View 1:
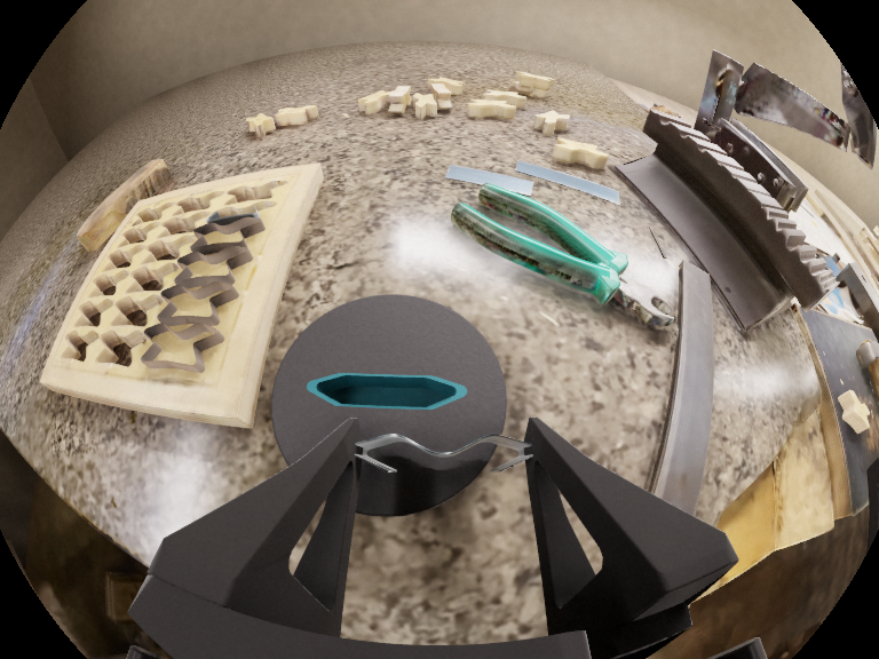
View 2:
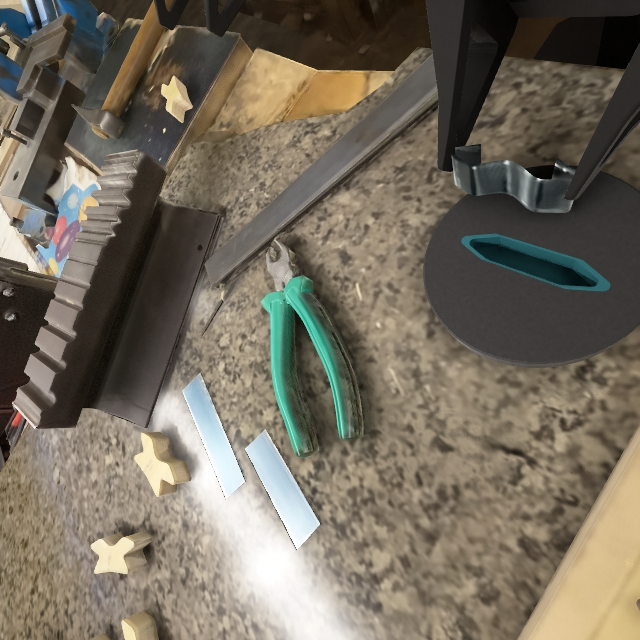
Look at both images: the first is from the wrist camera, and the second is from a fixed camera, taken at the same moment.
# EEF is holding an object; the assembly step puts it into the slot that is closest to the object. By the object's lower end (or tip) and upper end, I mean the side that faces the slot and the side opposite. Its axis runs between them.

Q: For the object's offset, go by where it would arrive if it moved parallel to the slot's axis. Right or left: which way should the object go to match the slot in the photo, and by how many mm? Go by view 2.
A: Right, 7.9 mm
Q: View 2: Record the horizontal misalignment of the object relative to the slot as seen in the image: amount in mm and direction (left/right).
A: 7.9 mm left
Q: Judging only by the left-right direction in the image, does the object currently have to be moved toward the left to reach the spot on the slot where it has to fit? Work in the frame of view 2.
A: No
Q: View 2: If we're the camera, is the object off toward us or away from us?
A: away from us
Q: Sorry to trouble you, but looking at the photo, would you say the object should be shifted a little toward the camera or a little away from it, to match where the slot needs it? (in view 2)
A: toward
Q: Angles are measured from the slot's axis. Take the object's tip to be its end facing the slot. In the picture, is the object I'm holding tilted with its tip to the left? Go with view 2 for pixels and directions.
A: Yes
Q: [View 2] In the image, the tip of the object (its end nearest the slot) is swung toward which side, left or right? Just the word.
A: left
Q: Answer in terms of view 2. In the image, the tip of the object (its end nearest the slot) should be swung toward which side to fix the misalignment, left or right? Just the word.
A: right
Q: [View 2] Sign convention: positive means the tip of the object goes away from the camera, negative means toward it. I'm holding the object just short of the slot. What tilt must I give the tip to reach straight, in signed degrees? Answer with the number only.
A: 7
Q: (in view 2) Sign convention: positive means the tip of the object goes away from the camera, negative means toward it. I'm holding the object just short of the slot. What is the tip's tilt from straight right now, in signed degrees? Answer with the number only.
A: -7
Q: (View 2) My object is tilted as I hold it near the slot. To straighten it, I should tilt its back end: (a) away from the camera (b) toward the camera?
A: b
